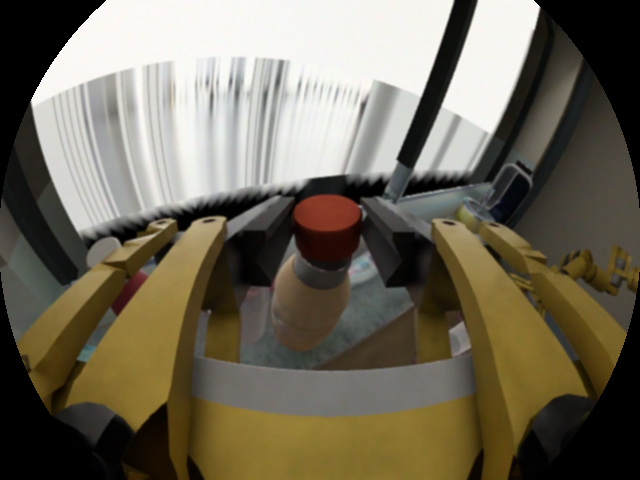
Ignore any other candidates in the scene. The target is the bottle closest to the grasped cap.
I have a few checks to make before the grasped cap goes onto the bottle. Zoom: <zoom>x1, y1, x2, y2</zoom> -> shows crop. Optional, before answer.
<zoom>270, 200, 380, 310</zoom>
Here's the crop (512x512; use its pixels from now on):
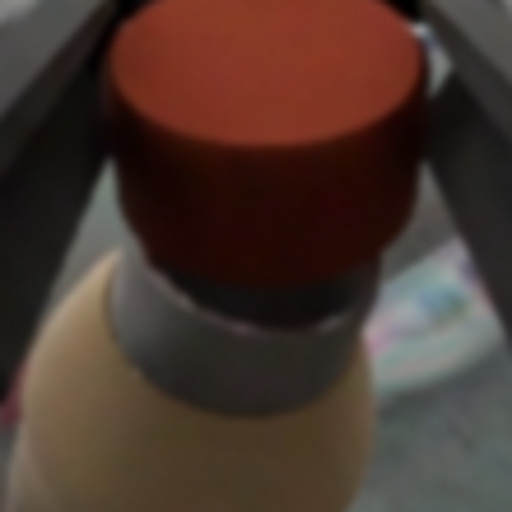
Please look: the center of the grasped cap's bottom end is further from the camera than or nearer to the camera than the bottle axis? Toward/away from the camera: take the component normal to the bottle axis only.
further
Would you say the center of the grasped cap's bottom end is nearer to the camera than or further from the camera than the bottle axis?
further
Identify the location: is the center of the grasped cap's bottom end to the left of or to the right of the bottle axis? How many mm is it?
1.5 mm left
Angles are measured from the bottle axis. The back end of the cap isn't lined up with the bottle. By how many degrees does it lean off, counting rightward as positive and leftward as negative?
-15°
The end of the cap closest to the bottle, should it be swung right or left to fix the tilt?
It should be swung left.
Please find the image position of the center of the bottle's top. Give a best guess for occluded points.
(260, 232)
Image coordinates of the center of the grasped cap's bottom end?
(267, 177)
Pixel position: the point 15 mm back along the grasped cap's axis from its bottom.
(266, 83)
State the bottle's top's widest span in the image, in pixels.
268
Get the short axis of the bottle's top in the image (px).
194
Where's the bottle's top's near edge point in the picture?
(226, 333)
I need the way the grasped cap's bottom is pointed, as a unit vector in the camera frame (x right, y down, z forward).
[0.03, 0.76, 0.65]
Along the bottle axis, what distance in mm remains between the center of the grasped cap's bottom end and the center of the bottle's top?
6.3 mm
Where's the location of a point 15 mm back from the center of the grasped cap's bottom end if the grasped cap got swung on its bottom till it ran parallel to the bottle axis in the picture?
(296, 91)
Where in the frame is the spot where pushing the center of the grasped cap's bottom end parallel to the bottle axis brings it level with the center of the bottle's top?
(256, 209)
